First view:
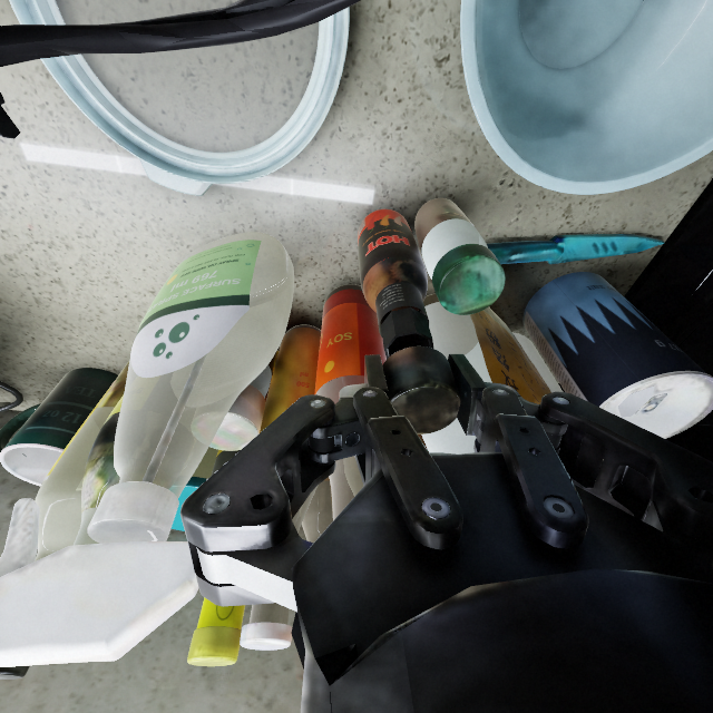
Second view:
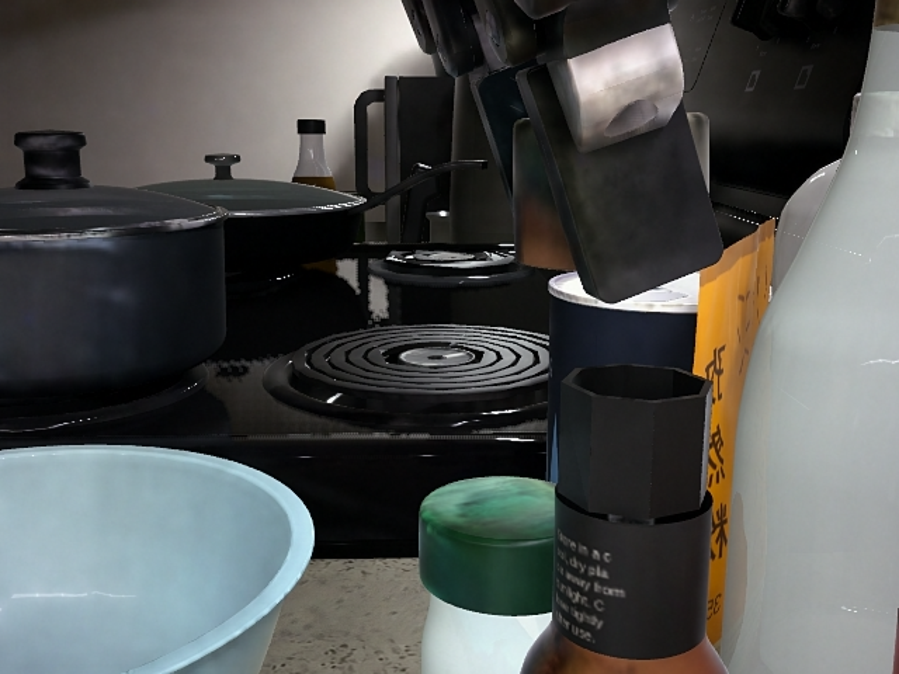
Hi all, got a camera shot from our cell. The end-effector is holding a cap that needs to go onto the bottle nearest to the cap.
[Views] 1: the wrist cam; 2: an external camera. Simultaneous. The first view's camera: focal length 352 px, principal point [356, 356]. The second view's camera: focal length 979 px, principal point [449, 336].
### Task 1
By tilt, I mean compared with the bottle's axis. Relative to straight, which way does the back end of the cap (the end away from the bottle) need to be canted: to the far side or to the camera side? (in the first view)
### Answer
Far side
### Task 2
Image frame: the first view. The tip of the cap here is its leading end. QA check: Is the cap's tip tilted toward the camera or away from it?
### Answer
The tip is tilted 1.6° away from the camera.
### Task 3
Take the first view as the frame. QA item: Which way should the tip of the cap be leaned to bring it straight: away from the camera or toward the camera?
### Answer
The tip should be leaned 1.6° toward the camera.
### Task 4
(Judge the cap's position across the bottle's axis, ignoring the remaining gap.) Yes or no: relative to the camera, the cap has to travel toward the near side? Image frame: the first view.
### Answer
No
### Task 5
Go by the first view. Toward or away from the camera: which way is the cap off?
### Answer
Toward the camera
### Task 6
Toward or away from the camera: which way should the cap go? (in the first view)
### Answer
Away from the camera
